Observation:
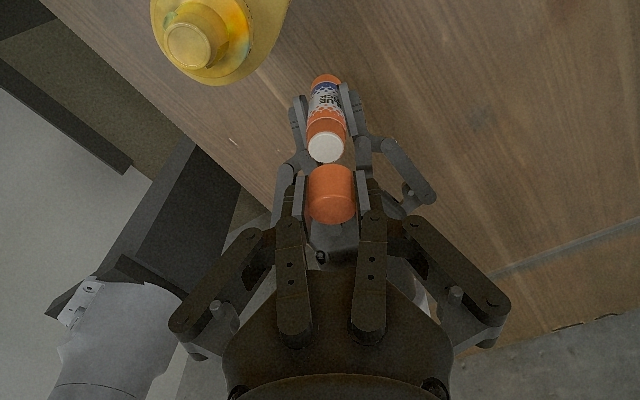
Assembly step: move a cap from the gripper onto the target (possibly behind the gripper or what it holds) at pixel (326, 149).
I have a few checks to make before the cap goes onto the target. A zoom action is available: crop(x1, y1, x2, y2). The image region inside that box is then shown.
crop(270, 100, 390, 220)
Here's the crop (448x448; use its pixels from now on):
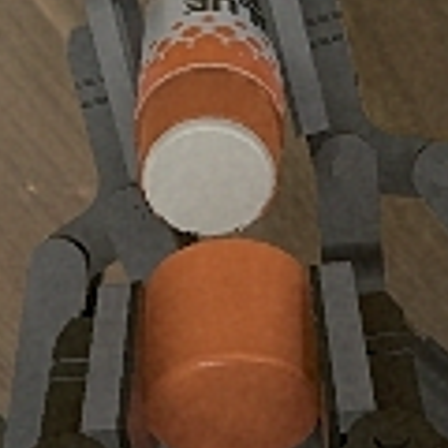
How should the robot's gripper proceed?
Tilt the cap's back end 11° towards the camera, pivoting on its leading end. Move the cap 2.9 mm left and 8.3 mm towards the camera. Then push it straight on.
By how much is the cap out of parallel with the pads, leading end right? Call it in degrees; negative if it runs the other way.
0
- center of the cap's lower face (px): (228, 297)
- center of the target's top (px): (209, 184)
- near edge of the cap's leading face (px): (228, 237)
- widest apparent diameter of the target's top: 131 px
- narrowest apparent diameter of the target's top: 112 px
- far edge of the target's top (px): (210, 239)
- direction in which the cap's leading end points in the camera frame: [0.00, -0.78, 0.63]
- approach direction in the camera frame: [0.01, -0.64, 0.76]
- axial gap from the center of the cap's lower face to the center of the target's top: 21.4 mm
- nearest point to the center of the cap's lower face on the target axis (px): (210, 255)
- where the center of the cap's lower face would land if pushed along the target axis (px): (227, 224)
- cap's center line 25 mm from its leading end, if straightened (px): (231, 398)
